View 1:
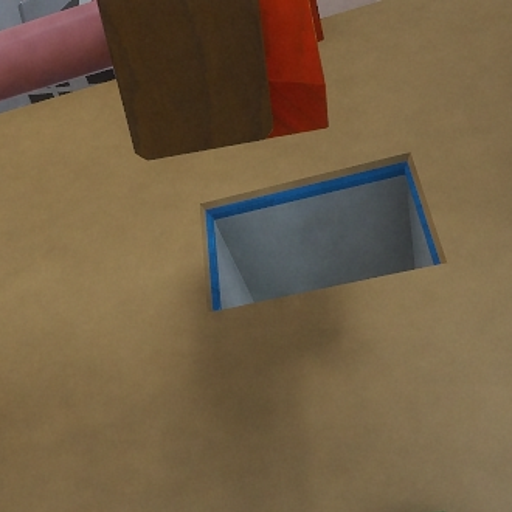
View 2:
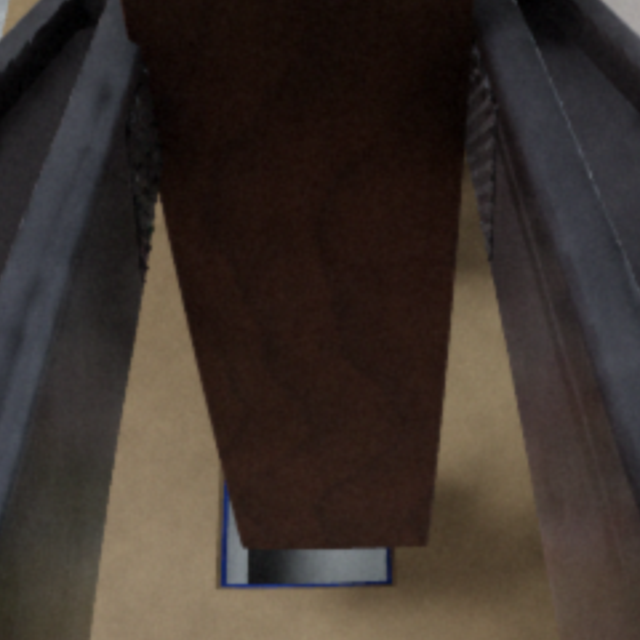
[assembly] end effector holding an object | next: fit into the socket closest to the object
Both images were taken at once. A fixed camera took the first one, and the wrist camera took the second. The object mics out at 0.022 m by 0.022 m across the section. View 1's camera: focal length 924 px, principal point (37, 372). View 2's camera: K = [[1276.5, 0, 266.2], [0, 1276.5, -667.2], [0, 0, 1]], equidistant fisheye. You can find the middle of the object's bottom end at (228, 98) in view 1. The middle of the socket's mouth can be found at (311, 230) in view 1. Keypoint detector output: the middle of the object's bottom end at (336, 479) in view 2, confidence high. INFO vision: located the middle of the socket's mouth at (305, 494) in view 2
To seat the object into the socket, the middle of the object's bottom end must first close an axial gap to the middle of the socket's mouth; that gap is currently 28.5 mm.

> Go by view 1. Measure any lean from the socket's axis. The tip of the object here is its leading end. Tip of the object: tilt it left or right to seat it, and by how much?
Right by 4.6°
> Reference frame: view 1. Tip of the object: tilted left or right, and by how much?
Left by 4.6°
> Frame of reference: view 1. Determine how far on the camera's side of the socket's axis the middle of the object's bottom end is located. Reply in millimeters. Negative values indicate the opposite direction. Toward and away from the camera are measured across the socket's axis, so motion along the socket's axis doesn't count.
+5
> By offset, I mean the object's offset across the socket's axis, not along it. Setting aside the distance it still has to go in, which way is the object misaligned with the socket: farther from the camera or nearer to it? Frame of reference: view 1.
Nearer
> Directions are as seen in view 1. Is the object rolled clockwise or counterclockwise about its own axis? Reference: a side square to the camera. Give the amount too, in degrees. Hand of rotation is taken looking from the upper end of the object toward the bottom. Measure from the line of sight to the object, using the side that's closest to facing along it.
2.4° clockwise
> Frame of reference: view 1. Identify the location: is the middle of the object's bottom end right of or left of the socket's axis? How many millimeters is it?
7 mm left
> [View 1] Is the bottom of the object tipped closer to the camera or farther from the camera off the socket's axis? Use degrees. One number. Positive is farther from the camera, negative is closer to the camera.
+1.0
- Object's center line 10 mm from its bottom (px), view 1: (217, 24)
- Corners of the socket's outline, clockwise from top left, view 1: (201, 204), (408, 153), (444, 261), (209, 310)
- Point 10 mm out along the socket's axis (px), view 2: (301, 476)
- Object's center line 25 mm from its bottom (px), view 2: (331, 404)
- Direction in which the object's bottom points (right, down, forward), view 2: [0.06, 0.96, 0.29]
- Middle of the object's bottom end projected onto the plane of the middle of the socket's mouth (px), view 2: (342, 531)
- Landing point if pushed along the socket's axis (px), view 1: (270, 264)
